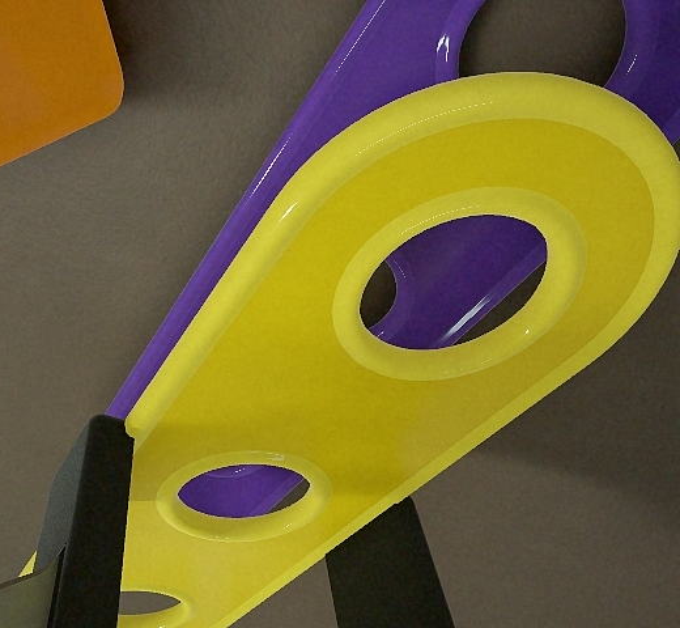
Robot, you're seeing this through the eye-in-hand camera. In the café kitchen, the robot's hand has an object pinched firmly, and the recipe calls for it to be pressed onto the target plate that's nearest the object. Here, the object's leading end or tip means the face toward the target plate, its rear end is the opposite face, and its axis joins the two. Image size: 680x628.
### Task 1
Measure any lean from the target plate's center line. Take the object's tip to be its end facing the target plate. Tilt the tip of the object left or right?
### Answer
Right
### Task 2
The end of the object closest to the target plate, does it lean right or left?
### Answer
It leans left.
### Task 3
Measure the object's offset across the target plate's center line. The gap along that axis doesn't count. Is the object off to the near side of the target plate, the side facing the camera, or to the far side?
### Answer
near
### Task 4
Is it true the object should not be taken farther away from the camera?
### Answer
No
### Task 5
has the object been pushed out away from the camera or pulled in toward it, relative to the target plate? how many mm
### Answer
pulled in toward the camera, 0.6 mm
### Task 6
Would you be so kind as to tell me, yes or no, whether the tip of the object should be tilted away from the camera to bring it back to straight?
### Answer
Yes
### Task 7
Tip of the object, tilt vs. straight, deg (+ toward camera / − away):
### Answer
7°
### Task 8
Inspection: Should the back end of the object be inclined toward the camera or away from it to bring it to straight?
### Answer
The back end should be inclined 7° toward the camera.
